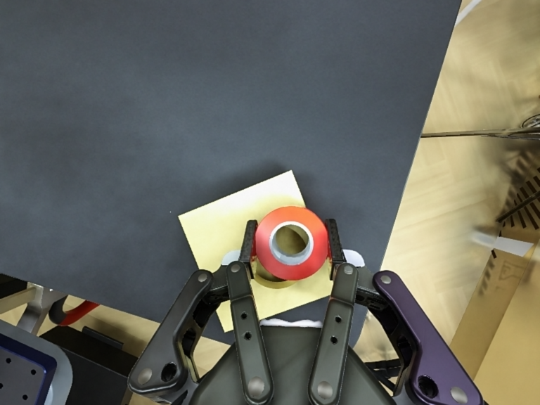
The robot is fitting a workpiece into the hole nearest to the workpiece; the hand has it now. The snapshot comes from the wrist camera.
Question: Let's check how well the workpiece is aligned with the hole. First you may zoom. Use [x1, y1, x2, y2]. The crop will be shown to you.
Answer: [240, 180, 420, 360]
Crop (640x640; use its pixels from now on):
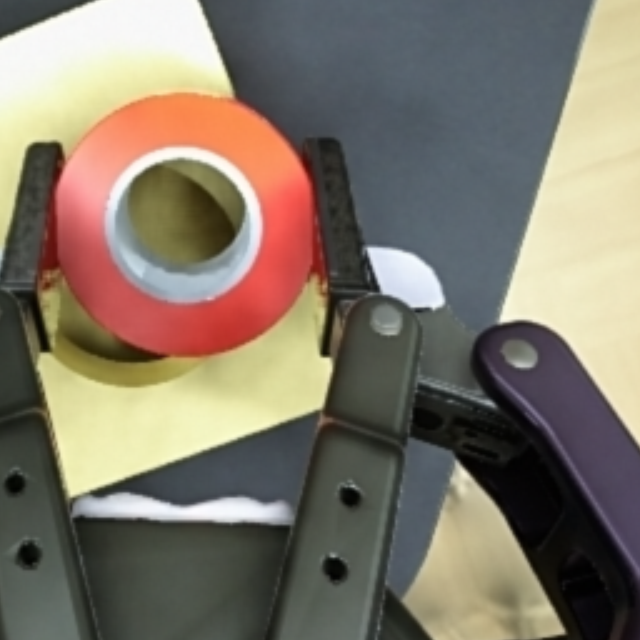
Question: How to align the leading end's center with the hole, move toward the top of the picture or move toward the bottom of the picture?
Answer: down
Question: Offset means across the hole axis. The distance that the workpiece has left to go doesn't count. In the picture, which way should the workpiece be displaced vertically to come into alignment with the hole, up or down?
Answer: Down
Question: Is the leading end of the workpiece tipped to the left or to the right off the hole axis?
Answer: right
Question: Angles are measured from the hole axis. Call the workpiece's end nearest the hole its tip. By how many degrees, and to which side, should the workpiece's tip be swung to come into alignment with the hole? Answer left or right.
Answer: 4 degrees, left
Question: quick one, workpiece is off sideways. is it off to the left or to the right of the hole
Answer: to the right
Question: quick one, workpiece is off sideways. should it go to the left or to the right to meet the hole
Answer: to the left
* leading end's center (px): [186, 204]
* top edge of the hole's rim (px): [128, 159]
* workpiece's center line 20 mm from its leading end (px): [183, 221]
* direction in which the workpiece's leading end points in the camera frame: [0.13, -0.01, 0.99]
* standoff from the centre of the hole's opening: 0.003 m
